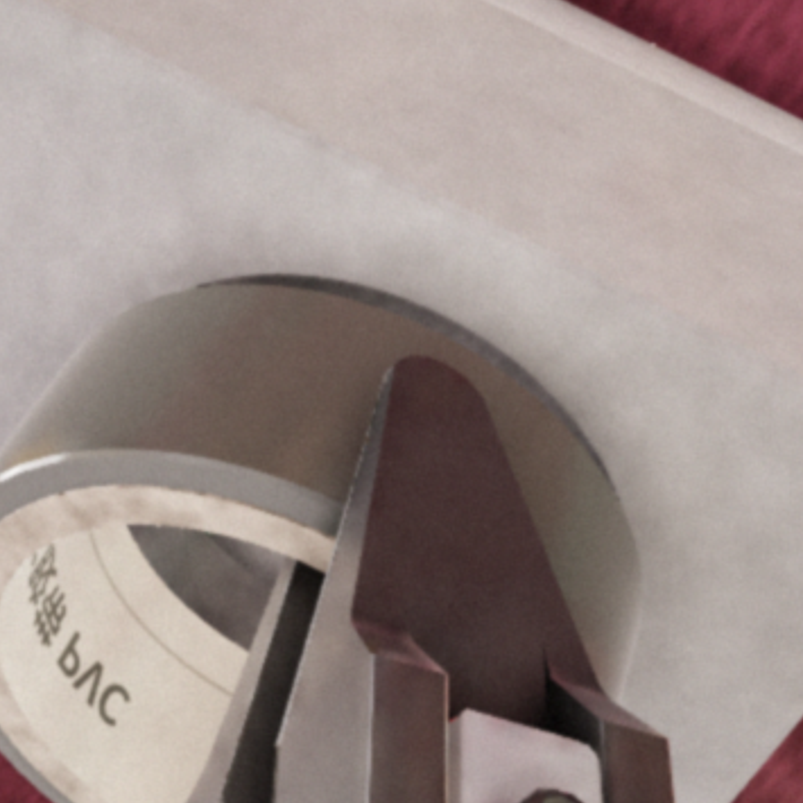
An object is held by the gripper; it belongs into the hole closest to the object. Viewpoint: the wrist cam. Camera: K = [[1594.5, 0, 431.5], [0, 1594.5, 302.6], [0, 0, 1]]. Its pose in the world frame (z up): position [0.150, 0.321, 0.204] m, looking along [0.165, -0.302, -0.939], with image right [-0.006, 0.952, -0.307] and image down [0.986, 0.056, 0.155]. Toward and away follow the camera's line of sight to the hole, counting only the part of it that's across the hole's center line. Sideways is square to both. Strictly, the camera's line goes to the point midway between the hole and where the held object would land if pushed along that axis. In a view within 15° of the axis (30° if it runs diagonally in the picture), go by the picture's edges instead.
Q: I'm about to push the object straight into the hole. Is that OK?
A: No. Swing the object's tail end 3.5° to the near side, pivoting on its leading end. Move the object 8 mm to the far side. Then guide it straight in.

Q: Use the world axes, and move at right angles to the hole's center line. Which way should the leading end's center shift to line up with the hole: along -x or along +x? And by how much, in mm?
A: 7 mm +x

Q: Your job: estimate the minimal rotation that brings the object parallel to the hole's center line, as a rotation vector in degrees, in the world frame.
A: [0, -4, 0]

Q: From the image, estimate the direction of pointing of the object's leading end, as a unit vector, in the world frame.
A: [-0.46, 0.02, -0.89]

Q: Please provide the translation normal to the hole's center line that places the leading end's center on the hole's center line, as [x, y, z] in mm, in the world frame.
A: [6.9, -3.9, -3.0]
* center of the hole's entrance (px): [343, 523]
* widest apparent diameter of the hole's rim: 586 px
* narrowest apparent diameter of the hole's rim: 412 px
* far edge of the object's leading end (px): [248, 695]
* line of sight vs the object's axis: 50.0°

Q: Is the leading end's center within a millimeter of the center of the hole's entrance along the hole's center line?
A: no
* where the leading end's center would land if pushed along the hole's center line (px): [370, 467]
